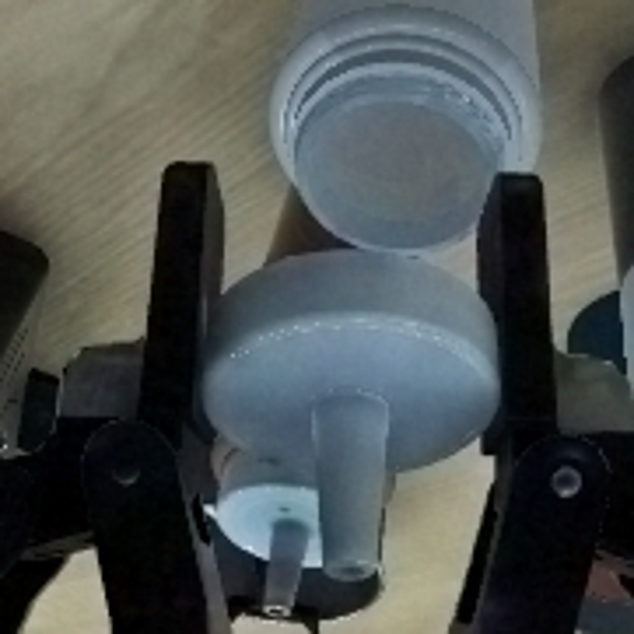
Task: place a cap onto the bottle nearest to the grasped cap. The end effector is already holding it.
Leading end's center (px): (350, 344)
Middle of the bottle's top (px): (397, 179)
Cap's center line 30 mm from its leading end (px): (349, 545)
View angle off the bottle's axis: 37 degrees
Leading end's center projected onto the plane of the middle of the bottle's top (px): (377, 188)
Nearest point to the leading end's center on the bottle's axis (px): (374, 335)
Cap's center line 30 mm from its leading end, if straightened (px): (318, 530)
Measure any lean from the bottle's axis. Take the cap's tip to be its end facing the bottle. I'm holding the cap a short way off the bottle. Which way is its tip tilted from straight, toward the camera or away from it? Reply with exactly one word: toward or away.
toward
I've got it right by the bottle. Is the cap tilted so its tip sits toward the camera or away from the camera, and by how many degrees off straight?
Tip toward the camera, 6°
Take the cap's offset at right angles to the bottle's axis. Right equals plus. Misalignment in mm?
-3.0 mm
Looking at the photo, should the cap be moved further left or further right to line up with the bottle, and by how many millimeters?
Further right, 3.0 mm
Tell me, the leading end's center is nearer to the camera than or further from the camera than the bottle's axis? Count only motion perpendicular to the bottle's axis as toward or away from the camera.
Further
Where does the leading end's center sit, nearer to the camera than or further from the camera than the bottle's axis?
Further
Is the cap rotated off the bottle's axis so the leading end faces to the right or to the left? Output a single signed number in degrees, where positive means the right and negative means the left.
-7
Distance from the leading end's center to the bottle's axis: 3.9 mm
